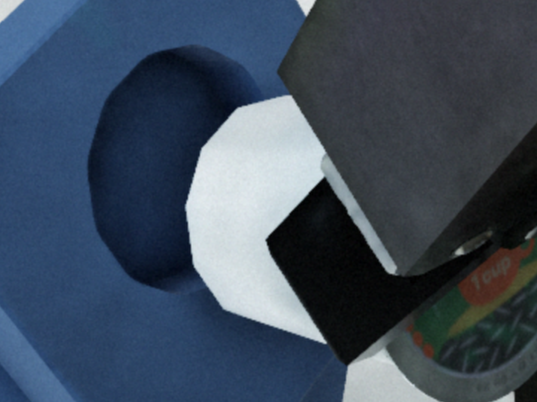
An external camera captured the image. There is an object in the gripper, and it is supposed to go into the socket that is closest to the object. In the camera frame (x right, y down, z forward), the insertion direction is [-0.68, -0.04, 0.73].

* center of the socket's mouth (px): [189, 169]
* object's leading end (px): [269, 209]
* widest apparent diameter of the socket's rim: 251 px
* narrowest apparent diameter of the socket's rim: 191 px
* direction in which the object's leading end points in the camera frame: [-0.69, -0.03, 0.72]
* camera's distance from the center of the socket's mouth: 25.7 cm
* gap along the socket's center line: 2.6 mm
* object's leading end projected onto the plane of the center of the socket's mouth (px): [258, 208]
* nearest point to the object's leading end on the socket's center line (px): [200, 170]
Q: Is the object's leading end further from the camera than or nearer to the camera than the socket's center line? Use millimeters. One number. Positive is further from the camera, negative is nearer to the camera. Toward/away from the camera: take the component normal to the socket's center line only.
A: 15.7
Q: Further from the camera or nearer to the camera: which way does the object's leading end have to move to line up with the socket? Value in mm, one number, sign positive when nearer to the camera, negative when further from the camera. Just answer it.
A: 15.7
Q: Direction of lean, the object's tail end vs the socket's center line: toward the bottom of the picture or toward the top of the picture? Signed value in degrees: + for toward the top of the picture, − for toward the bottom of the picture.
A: 0
